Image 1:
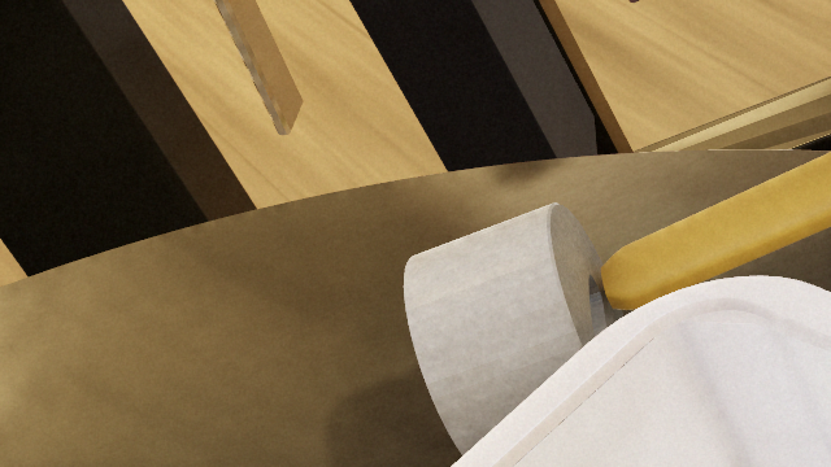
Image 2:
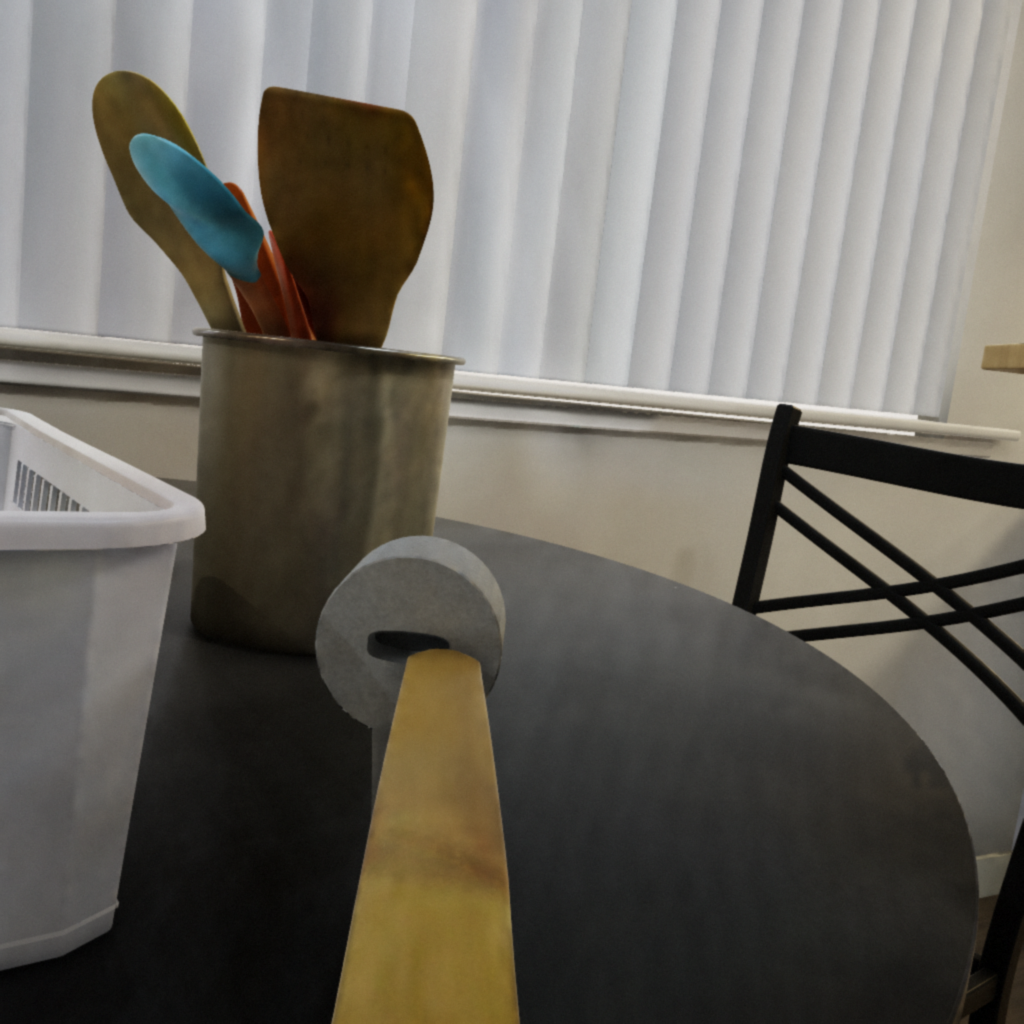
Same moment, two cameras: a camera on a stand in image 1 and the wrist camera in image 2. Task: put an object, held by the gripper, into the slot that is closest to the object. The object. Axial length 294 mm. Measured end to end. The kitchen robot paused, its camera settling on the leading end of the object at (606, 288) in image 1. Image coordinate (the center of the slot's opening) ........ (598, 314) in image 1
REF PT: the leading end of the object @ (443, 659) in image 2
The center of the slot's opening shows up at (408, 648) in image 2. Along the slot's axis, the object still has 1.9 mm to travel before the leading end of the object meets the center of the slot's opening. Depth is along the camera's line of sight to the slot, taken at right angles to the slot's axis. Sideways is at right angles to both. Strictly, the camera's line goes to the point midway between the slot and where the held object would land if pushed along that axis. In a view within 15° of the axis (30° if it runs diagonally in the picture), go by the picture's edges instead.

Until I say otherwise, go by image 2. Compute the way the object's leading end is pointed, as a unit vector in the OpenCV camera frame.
[-0.05, -0.15, 0.99]
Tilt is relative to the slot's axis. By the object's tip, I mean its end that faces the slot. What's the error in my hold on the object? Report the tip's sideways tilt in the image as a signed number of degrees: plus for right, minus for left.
-4°
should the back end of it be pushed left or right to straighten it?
left
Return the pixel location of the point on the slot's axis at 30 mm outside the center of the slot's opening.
(393, 681)
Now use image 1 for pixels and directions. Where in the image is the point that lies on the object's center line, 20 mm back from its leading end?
(691, 253)
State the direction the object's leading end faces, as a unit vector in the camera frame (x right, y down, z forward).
[-0.90, 0.38, 0.21]
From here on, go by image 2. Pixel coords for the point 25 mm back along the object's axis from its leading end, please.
(441, 688)
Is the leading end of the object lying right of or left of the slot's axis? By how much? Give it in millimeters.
10 mm right
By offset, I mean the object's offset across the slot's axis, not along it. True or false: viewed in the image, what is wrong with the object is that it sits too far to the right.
True
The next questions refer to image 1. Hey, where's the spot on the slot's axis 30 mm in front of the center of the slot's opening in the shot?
(727, 267)
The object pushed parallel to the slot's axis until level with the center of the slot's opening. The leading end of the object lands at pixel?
(598, 291)
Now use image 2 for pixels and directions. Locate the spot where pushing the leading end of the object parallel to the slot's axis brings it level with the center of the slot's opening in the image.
(444, 657)
